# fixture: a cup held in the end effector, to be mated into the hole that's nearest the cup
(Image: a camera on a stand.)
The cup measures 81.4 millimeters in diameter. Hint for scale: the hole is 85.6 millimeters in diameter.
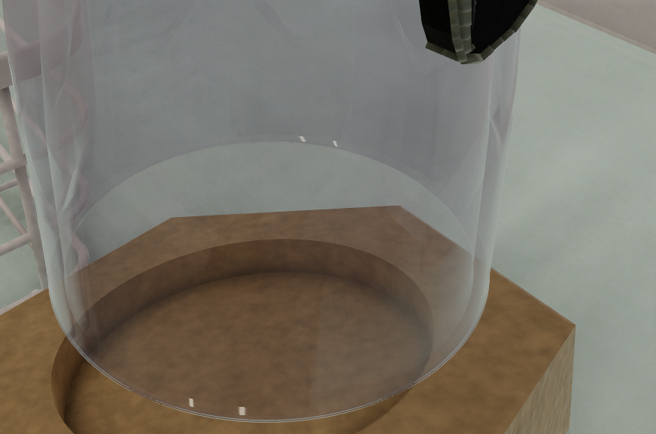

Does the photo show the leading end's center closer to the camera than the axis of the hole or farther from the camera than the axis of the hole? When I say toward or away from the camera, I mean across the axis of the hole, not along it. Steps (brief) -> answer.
Leading end at (268, 250), hole at (241, 328)
Gap along the axis ≈ 26.8 mm
Pushed straight in, it lands at (286, 363)
Its miss has a component of 41.9 px closer to the camera
Scale that way ≈ 2.71 px/mm
Offset = 41.9 / 2.71 = 15.5 mm
Answer: Closer
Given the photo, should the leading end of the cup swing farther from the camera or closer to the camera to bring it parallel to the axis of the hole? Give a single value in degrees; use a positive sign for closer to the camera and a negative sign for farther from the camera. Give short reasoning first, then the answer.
If it were straight, the cup would be seen about 62° from end-on
It's seen about 51° from end-on
Its back end leans 62 - 51 = 11° closer to the camera, so its leading end points farther from the camera
Answer: 11
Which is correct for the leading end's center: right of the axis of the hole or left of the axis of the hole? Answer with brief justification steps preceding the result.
Leading end at (268, 250), hole at (241, 328)
Gap along the axis ≈ 26.8 mm
Pushed straight in, it lands at (286, 363)
Its miss has a component of 38.4 px right
Scale that way ≈ 4.6 px/mm
Offset = 38.4 / 4.6 = 8.3 mm
Answer: Right
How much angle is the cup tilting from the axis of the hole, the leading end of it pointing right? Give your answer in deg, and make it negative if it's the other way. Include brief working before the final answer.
Leading end at (268, 250)
30 mm back along its center line: (267, 110)
If it were straight, that would be at (245, 99)
The difference has a component of 18.6 px right
At about 5.89 px/mm, that's 18.6 / 5.89 = 3.2 mm
Its back end leans asin(3.2 / 30) = 6° that way, so its leading end points left
Answer: -6
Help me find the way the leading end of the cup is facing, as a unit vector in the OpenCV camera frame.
[0.01, 0.80, 0.60]
